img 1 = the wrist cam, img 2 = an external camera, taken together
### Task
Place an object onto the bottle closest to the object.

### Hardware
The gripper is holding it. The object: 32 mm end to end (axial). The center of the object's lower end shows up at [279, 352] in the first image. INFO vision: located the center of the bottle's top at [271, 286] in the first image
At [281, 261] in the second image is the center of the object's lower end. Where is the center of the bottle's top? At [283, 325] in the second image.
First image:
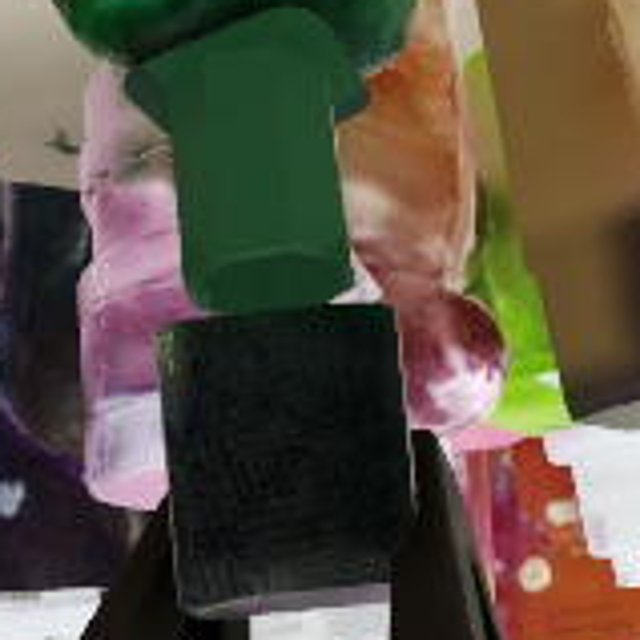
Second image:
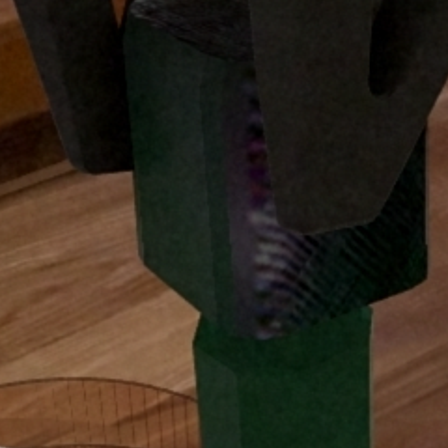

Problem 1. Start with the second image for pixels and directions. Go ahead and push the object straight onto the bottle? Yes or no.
Yes. It's lined up and straight, so slide it straight on.

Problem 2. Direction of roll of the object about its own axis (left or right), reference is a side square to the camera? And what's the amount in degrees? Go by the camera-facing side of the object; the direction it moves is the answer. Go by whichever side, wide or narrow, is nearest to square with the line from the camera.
31.4° right
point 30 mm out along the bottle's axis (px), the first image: [296, 508]
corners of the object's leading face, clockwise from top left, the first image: [144, 323], [402, 296], [387, 376], [181, 397]
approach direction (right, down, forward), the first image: [-0.10, -0.95, 0.29]
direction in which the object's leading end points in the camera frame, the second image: [0.06, 0.86, 0.51]
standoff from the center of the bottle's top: 9.4 mm
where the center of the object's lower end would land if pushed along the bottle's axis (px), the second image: [284, 325]
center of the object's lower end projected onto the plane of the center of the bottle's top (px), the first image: [271, 286]

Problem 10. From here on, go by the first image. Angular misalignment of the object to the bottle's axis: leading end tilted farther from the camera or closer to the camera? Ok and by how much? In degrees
1.0° farther
